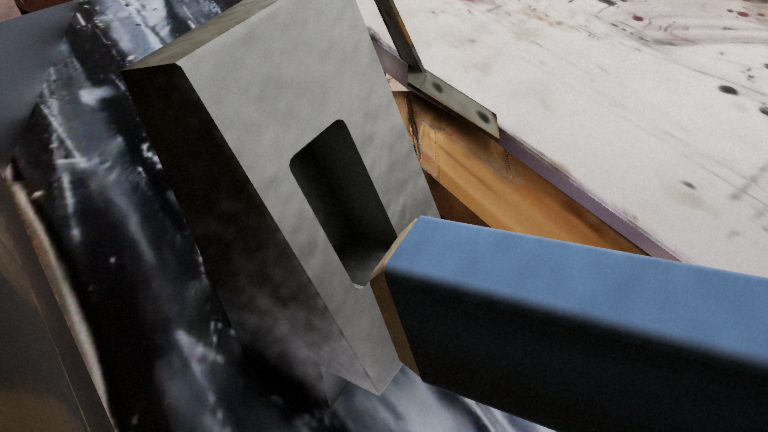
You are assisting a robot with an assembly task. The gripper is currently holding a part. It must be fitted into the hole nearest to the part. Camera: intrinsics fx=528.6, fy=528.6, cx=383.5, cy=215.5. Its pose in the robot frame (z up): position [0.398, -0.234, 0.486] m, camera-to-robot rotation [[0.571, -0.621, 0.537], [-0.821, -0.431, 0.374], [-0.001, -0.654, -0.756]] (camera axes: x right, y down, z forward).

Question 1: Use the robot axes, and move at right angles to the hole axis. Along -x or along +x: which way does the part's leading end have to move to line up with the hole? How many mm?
+x, 11 mm
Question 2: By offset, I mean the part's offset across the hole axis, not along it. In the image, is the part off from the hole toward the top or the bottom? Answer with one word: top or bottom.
bottom
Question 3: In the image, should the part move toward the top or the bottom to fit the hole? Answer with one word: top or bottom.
top
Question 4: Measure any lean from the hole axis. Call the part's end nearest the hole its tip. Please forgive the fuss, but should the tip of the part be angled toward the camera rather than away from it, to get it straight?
No
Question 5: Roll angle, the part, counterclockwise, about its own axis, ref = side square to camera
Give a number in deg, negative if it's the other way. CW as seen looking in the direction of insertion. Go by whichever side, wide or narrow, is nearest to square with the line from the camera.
-34
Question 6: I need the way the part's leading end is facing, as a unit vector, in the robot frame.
[-0.10, 0.95, -0.29]
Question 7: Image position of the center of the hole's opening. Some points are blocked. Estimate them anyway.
[350, 208]
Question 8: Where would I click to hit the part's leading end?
[403, 298]
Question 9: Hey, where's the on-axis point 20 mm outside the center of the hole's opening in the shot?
[413, 219]
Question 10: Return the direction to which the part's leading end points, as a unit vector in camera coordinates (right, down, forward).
[-0.84, -0.16, 0.53]
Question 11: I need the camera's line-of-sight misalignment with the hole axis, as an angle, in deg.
44°
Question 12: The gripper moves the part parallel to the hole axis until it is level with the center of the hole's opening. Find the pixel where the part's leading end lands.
[341, 278]
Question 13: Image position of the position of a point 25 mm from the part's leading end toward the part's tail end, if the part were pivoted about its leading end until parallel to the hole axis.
[504, 330]
